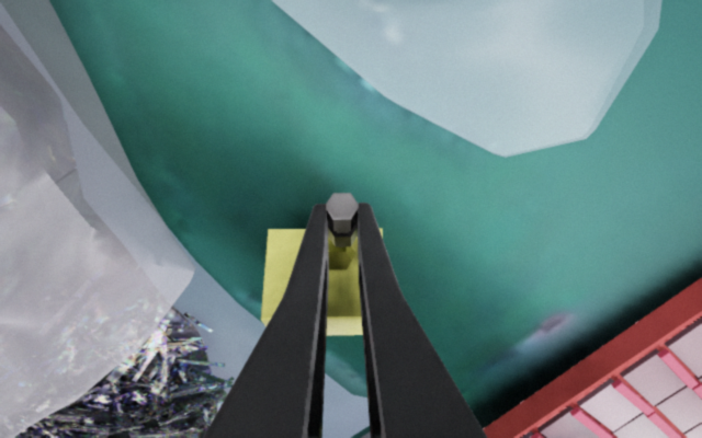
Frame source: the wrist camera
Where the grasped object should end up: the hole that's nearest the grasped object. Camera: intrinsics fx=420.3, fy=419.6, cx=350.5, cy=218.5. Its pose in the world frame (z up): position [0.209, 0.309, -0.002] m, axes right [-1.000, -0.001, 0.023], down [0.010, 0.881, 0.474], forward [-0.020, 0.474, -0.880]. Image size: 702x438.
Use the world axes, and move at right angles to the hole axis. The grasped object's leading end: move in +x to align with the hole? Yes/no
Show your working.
Move right ≈ -2.2 mm, along [-1.00, -0.01, -0.01]
Move away from the camera ≈ -1.7 mm, along [0.02, -0.57, -0.82]
x: -2.2 × -1.0 + -1.7 × 0.02 = 2.2 mm
Answer: yes
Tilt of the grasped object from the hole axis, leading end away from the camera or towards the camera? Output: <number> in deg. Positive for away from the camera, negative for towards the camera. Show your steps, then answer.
Leading end at [343, 235]
20 mm back along its center line: [341, 205]
If it were straight, that would be at [342, 205]
The difference has a component of 0.5 px away from the camera
At about 3.11 px/mm, that's 0.5 / 3.11 = 0.2 mm
Its tail end leans asin(0.2 / 20) = 1° that way, so its leading end points towards the camera
Answer: -1
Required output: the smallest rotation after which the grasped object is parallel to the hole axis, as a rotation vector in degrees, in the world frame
[0, 0, -1]
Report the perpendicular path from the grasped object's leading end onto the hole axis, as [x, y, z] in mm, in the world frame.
[2.2, 1.0, 1.4]
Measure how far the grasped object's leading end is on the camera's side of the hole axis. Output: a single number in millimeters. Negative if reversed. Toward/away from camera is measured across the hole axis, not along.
-1.7
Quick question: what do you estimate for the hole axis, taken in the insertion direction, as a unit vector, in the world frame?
[0.00, 0.82, -0.57]
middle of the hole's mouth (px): [336, 253]
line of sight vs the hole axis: 22°
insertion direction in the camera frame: [-0.01, 0.46, 0.89]
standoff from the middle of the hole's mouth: 11.4 mm
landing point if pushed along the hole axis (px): [343, 249]
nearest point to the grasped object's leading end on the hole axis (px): [336, 240]
